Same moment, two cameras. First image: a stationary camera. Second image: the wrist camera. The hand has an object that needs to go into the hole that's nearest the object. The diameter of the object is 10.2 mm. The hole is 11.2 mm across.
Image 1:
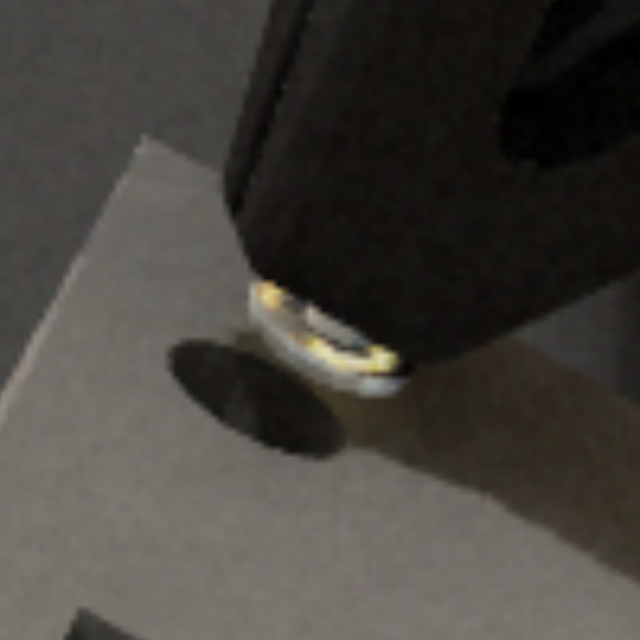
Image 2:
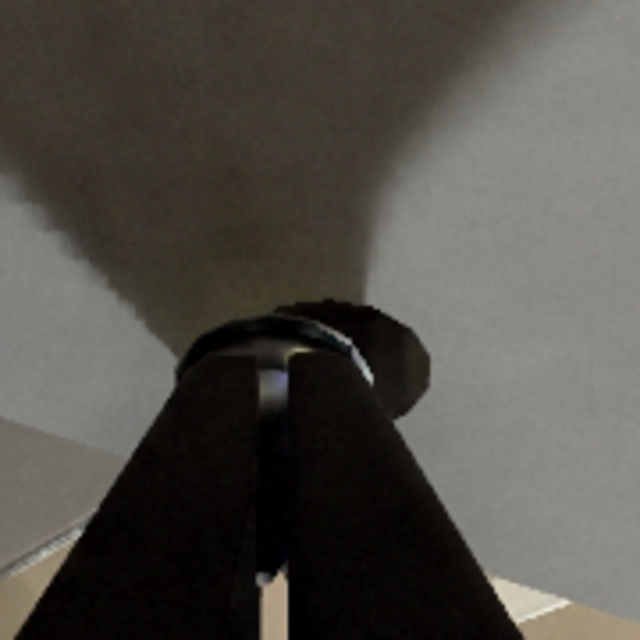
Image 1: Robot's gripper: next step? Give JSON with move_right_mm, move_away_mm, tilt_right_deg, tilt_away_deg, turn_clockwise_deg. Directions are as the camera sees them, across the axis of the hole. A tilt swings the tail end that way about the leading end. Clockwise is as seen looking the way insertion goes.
{"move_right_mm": -1.7, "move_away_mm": -3.9, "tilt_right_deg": 0, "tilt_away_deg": 0, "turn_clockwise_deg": 0}
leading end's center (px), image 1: (318, 356)
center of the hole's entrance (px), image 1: (257, 399)
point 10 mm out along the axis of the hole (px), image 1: (340, 252)
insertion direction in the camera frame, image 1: [-0.47, 0.79, 0.39]
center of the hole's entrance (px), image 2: (326, 369)
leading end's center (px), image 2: (274, 363)
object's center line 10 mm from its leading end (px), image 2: (265, 528)
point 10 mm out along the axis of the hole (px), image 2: (322, 530)
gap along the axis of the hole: 2.4 mm
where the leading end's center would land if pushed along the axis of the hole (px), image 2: (276, 326)
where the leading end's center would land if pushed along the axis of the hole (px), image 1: (298, 391)

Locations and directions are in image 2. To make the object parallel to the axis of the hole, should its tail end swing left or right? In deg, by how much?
0°
